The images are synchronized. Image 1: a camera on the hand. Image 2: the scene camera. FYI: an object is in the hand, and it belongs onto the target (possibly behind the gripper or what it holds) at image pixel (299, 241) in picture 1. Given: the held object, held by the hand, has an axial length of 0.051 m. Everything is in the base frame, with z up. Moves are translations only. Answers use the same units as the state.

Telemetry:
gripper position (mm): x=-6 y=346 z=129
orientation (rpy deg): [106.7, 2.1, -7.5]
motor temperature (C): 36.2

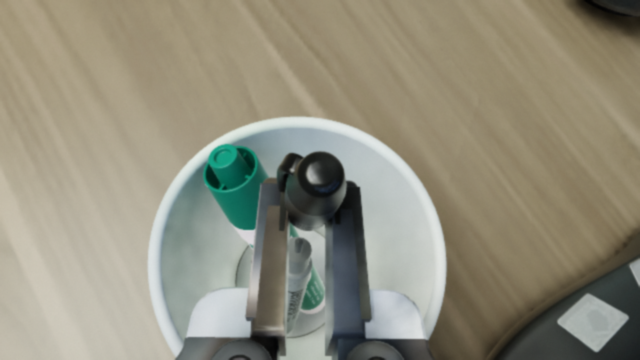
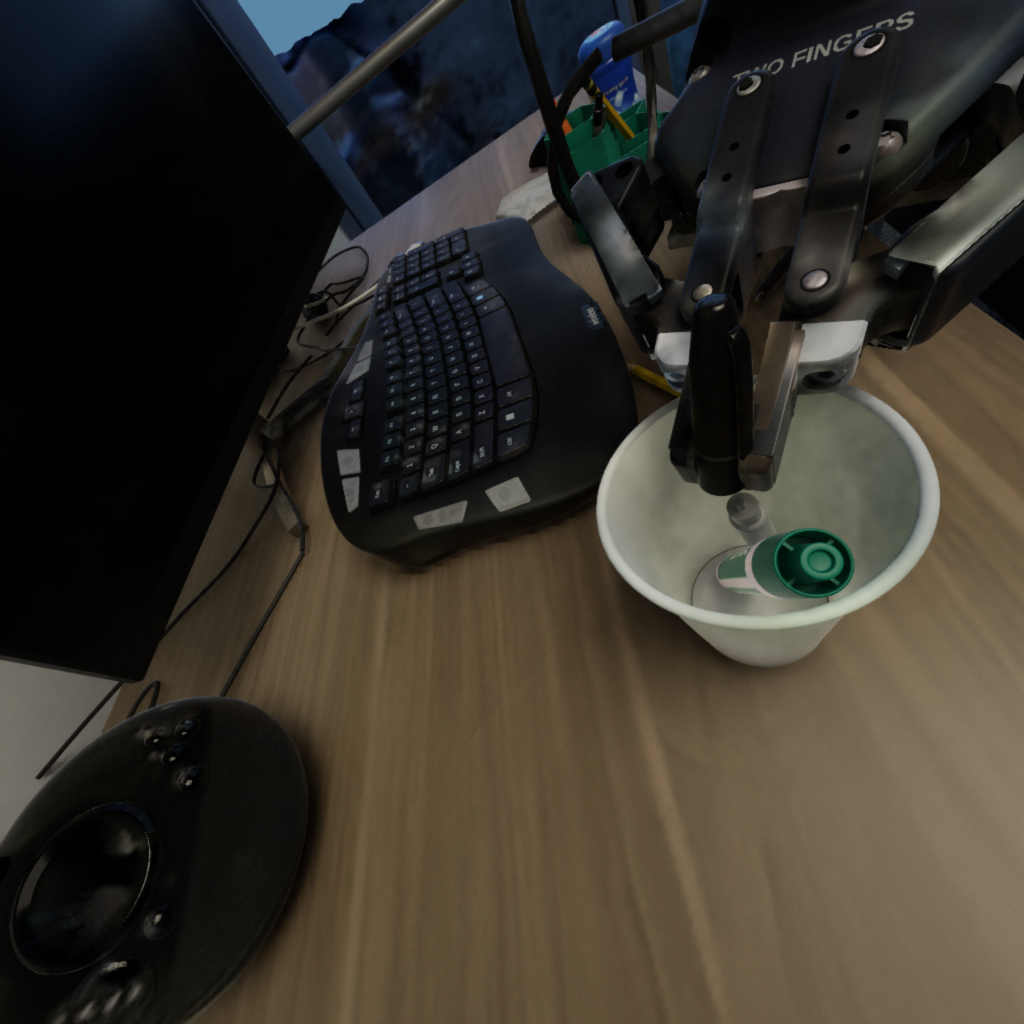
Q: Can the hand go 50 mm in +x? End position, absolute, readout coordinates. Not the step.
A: x=44 y=346 z=129
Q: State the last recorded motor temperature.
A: 36.2 C
